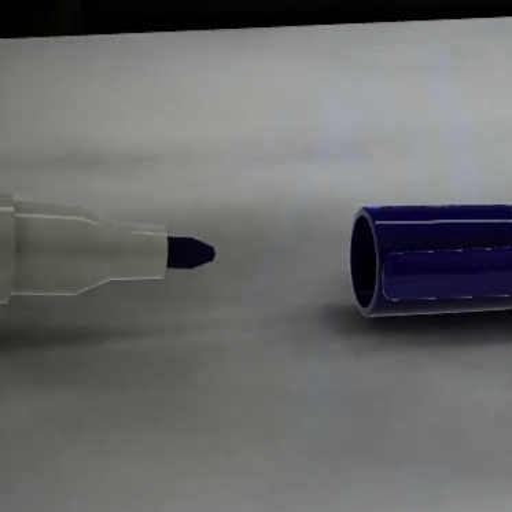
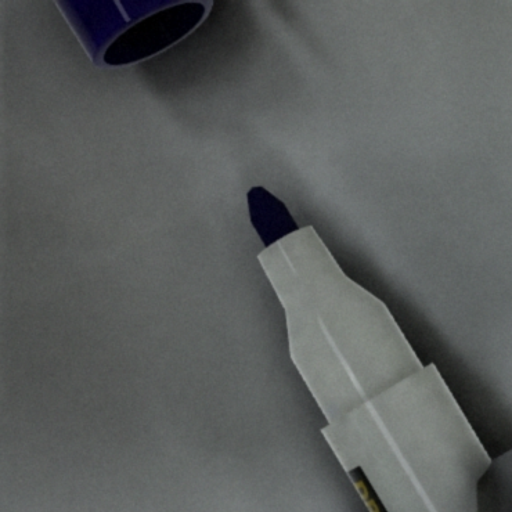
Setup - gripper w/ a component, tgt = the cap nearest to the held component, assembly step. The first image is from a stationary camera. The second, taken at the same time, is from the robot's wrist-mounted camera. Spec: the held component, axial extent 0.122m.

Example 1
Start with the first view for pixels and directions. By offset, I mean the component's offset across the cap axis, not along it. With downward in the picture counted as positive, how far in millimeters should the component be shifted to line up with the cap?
+1.8 mm
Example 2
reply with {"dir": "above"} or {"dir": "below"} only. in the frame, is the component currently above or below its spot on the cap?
{"dir": "above"}
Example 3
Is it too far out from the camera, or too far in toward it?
Too far in toward the camera, 1.0 mm.
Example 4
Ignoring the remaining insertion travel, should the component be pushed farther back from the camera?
Yes.
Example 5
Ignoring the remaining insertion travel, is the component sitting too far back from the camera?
No.
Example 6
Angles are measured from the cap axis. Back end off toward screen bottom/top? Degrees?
Toward screen top, 4°
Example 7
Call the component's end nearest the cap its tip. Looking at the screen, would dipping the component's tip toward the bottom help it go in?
No
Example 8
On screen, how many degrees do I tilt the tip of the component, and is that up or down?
4°, up
